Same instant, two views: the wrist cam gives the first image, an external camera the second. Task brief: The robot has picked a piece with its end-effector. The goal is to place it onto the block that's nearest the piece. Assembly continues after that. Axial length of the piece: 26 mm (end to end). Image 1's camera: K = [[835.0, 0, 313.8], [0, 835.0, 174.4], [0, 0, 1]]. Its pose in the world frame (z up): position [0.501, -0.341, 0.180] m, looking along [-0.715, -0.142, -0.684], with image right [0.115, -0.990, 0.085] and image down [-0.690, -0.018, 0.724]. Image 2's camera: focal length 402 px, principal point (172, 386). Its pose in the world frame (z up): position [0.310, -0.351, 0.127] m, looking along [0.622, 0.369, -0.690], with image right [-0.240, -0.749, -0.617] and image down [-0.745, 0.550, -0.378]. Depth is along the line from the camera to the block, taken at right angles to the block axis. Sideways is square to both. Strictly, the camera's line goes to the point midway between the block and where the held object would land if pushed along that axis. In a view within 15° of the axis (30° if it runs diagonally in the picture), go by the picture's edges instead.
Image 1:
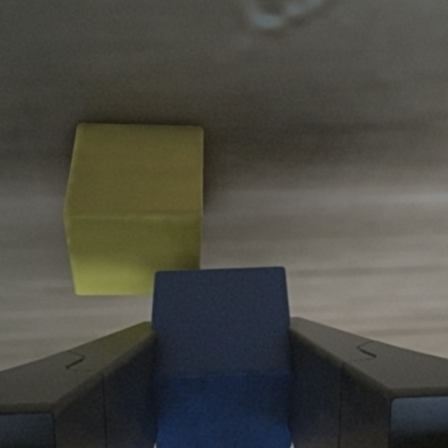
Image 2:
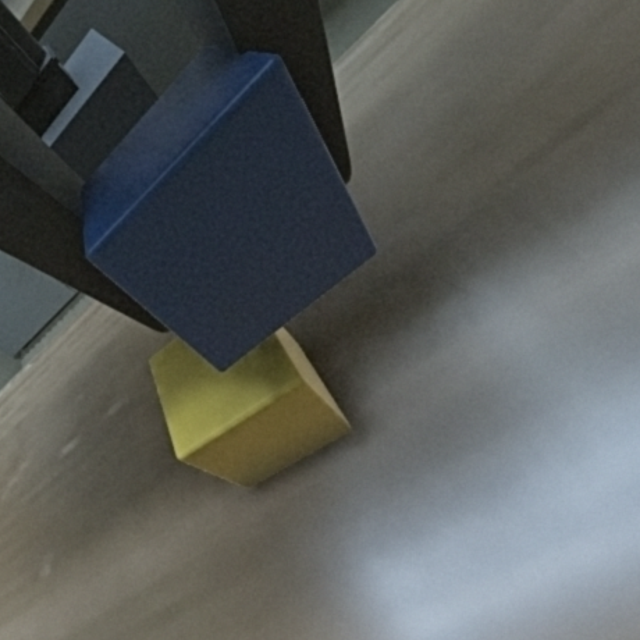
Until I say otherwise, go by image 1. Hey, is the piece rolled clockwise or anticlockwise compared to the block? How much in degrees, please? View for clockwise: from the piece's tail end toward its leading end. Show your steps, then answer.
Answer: Across its leading end, its midline runs from (158, 311) to (284, 306)
Matched to the block, that would run from (158, 308) to (284, 308)
So it's rolled about 3° anticlockwise
Answer: 3 degrees anticlockwise
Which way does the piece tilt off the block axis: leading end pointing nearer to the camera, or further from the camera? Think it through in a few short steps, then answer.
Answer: If it were straight, the piece would be seen about 55° from end-on
It's seen about 48° from end-on
Its tail end leans 55 - 48 = 7° nearer to the camera, so its leading end points further from the camera
Answer: further
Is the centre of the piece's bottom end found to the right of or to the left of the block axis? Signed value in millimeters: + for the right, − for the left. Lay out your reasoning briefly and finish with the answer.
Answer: Leading end at (221, 308), block at (135, 258)
Gap along the axis ≈ 11.6 mm
Pushed straight on, it lands at (221, 263)
Its miss has a component of 85.9 px to the right
Scale that way ≈ 4.78 px/mm
Offset = 85.9 / 4.78 = 18.0 mm
Answer: 18.0
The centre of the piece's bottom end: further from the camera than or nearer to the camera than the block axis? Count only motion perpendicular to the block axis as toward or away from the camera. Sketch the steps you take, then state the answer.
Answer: Image 1: leading end at (221, 308), block at (135, 258)
Image 2: leading end at (263, 278), block at (211, 367)
Let g be the gap along the axis, d the offset away from image 1's camera, and s the offset to the right in image 1
s ≈ 18.0 mm
In image 1 it looks 9.1 mm out along the axis: 0.79 g + 0.61 d - 0.04 s = 9.1
In image 2 it looks 1.8 mm out along the axis: 0.69 g - 0.66 d - 0.3 s = 1.8
Solving: g = 11.5 mm, d = 1.2 mm
Answer: further
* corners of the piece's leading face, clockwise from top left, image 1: (154, 269), (285, 264), (282, 344), (162, 350)
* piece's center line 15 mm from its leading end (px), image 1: (222, 367)
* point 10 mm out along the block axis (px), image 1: (132, 298)
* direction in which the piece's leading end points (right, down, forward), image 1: [-0.10, -0.62, 0.78]
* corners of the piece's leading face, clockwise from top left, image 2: (185, 295), (298, 194), (382, 253), (222, 376)
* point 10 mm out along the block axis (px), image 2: (180, 344)
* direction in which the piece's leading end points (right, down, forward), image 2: [0.65, 0.47, 0.60]
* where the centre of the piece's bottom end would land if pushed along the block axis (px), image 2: (293, 315)
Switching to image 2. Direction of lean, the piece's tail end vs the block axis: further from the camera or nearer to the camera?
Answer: further
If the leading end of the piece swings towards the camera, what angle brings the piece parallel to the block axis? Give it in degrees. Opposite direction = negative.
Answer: -8
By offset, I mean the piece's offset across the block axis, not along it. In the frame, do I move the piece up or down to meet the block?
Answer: down
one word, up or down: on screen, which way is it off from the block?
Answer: up
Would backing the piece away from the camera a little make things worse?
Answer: No
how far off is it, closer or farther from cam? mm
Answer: closer, 5.8 mm
